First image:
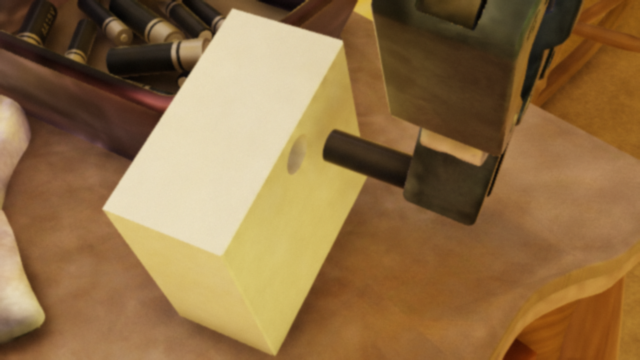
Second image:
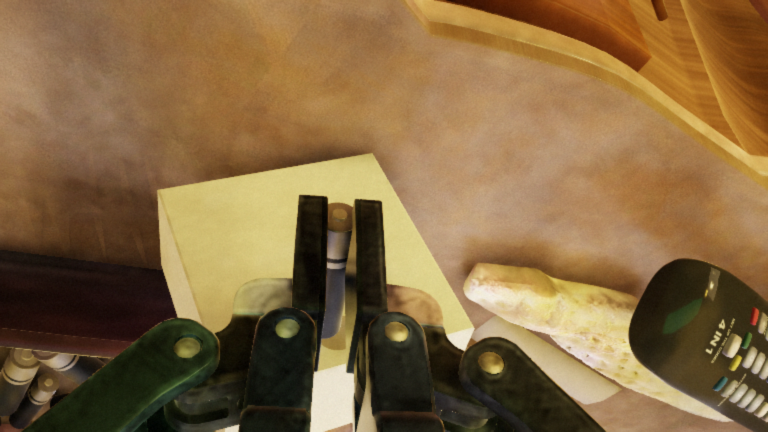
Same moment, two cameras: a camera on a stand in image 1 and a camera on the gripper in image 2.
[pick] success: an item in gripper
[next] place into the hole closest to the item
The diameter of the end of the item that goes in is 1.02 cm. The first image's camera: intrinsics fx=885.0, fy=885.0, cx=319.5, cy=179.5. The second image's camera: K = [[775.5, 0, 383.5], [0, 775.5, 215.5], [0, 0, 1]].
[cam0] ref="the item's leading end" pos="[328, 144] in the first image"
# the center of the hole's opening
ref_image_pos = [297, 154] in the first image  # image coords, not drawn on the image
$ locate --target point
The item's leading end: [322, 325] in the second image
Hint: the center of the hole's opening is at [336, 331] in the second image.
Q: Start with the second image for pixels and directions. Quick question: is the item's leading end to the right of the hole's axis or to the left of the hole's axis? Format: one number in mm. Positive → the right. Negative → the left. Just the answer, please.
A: -4.2
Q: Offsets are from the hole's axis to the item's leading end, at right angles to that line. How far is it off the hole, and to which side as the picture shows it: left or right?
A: 4.2 mm to the left
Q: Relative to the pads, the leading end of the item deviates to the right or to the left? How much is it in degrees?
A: 0.5° left
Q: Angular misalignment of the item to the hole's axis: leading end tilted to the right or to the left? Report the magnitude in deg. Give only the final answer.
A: 1.5° right
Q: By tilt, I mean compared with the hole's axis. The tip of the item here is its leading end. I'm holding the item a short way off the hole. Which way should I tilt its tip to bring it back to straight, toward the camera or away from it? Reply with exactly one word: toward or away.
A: away
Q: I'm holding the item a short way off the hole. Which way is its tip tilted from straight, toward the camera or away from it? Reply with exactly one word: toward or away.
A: toward
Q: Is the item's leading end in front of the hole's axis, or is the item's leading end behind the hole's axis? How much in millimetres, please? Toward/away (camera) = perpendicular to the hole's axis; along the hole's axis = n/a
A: 4.2 mm in front
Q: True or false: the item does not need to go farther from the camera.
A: False
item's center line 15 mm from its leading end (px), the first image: [375, 160]
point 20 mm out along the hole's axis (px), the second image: [345, 290]
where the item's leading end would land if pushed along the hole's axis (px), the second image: [319, 340]
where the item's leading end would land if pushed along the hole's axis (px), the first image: [305, 136]
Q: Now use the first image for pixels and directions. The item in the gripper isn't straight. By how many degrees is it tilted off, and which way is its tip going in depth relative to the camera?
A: 2.2°, tip toward the camera
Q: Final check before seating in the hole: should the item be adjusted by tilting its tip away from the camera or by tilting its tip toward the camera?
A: It should be adjusted by tilting its tip 2.2° away from the camera.
